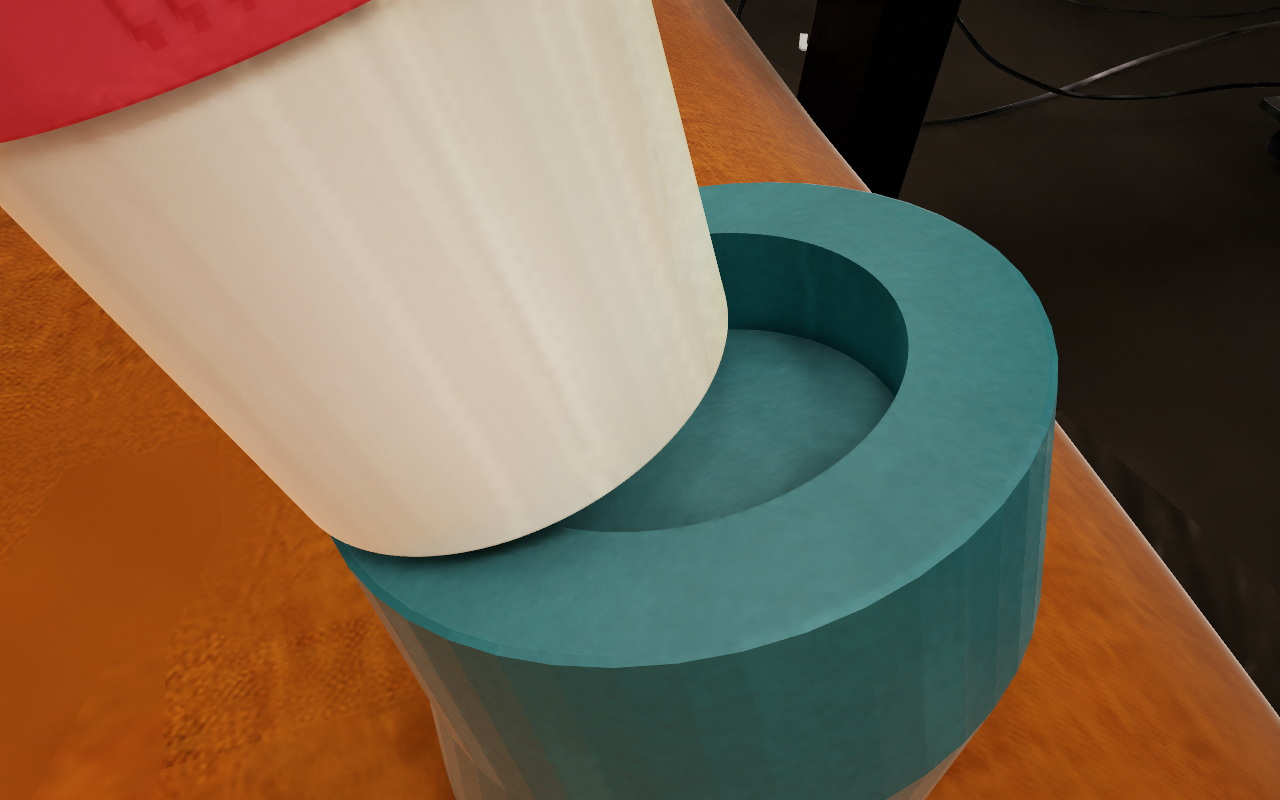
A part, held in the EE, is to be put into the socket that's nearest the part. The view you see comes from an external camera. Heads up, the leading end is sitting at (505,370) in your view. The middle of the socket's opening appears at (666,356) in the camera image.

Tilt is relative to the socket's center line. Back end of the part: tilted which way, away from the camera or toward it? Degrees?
Toward the camera, 2°
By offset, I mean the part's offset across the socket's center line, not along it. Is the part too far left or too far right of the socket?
left
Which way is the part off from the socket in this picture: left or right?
left
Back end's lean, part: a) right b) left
b
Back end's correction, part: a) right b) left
a
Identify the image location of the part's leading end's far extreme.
(481,255)
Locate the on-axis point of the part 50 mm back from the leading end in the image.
(328,56)
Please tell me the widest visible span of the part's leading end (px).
472 px
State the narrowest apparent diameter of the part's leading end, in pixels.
275 px
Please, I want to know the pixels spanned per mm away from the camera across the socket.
3.9
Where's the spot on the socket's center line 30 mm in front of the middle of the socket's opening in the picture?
(623,180)
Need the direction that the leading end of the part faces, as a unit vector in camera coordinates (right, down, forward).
[0.31, 0.69, 0.65]
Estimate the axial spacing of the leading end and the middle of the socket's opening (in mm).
6.6 mm
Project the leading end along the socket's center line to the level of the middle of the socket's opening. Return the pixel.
(517,403)
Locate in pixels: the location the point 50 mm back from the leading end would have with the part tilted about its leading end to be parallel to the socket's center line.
(377,33)
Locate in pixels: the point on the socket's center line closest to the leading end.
(657,321)
